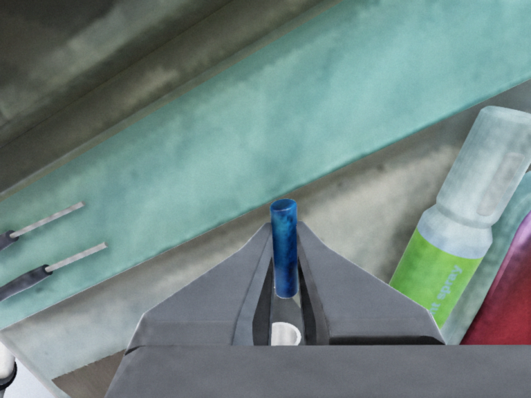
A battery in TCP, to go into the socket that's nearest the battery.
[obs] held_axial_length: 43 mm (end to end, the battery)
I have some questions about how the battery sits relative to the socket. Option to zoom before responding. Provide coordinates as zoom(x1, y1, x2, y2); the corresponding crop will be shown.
zoom(180, 160, 390, 370)
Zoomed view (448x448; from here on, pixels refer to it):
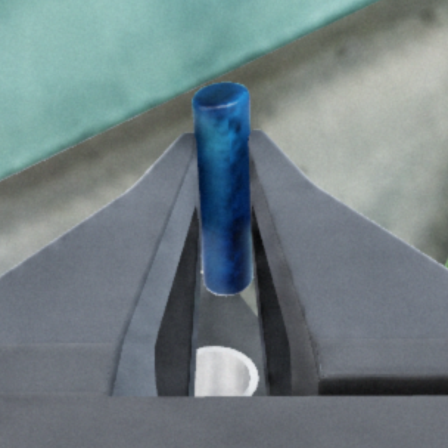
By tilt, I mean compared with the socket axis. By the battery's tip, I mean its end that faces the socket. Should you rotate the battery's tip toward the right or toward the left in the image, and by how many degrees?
Toward the left, 3°
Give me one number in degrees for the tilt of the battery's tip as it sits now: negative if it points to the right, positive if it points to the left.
-3°
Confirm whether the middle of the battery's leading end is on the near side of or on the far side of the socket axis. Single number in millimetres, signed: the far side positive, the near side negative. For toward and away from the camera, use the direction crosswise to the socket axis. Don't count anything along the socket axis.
3
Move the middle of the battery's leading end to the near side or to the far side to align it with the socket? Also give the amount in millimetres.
Near side, 3 mm
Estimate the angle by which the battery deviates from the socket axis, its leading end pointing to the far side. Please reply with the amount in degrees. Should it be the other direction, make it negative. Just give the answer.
5
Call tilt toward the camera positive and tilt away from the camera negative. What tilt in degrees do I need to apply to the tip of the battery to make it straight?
+5°
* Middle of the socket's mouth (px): (212, 377)
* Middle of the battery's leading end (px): (228, 280)
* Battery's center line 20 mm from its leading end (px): (224, 199)
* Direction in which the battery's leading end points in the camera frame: [0.07, 0.90, 0.42]
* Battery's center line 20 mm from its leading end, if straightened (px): (229, 193)
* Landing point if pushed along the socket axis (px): (227, 369)
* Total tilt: 6 degrees
